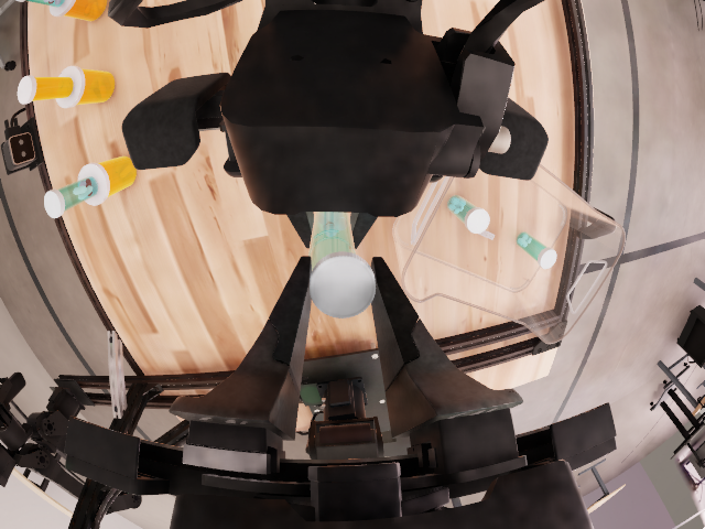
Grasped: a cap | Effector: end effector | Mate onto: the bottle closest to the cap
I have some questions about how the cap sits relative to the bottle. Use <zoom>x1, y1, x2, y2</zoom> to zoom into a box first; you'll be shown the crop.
<zoom>270, 210, 400, 340</zoom>
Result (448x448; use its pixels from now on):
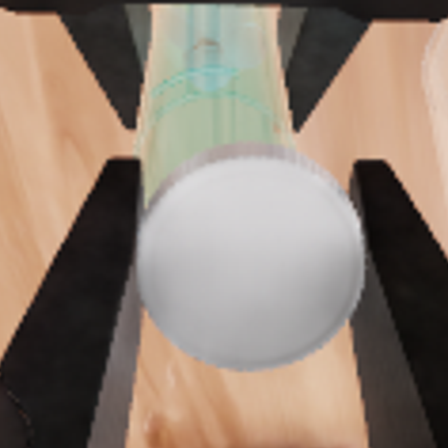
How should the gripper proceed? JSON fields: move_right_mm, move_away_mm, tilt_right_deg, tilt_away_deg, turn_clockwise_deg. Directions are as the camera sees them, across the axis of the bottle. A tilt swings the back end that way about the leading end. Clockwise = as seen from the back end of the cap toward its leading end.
{"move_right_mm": -3.7, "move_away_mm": 0.3, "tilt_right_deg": 0, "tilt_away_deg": 10, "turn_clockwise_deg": 0}
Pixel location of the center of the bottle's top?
[214, 169]
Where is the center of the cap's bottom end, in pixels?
[249, 248]
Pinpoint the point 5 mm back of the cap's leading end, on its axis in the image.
[250, 264]
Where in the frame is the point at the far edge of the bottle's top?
[219, 242]
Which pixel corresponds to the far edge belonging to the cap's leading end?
[254, 350]
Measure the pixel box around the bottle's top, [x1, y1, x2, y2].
[132, 92, 297, 241]
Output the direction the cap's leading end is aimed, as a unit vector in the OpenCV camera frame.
[-0.06, -0.29, 0.96]
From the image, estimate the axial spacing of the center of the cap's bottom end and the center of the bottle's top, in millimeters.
22 mm
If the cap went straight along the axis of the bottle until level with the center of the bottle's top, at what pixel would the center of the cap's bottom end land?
[242, 165]
